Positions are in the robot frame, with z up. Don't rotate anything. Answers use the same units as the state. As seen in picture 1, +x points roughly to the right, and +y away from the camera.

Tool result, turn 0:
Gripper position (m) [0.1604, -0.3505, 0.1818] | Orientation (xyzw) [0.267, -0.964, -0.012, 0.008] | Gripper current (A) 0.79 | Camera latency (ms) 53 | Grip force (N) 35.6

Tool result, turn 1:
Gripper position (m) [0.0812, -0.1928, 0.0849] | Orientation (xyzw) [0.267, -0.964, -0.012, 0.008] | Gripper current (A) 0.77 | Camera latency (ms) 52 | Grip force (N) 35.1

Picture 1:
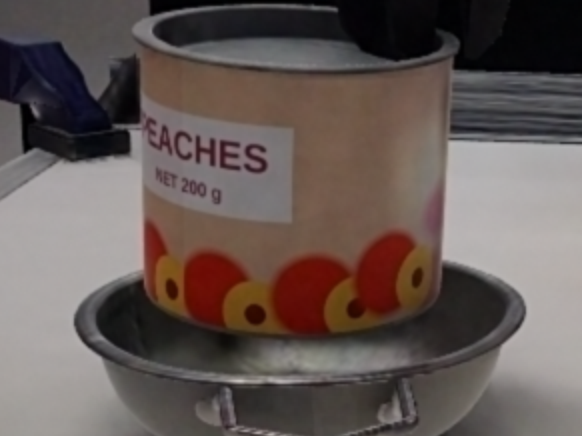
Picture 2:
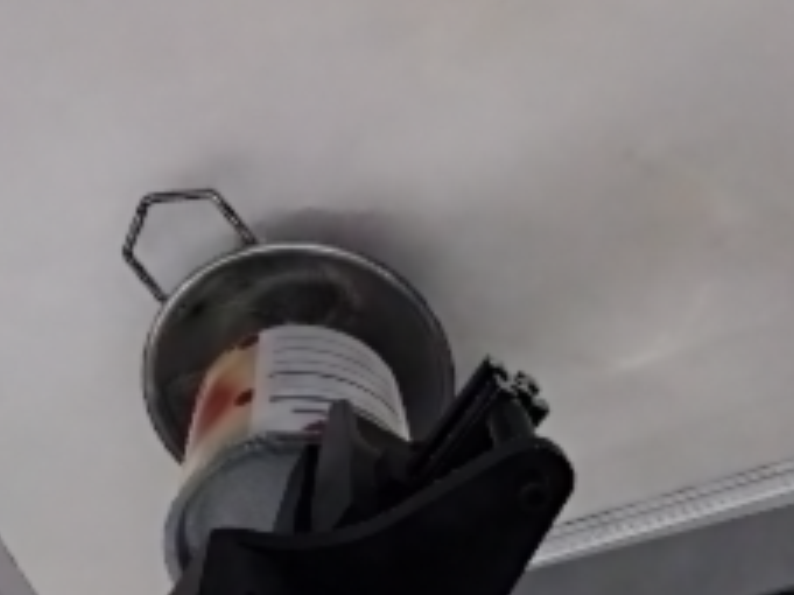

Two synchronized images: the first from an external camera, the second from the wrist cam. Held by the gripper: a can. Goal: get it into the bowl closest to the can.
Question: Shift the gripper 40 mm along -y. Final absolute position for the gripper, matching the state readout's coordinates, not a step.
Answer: [0.0812, -0.2328, 0.0849]

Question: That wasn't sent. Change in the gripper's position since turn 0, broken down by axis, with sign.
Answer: [-0.0792, 0.1577, -0.0969]
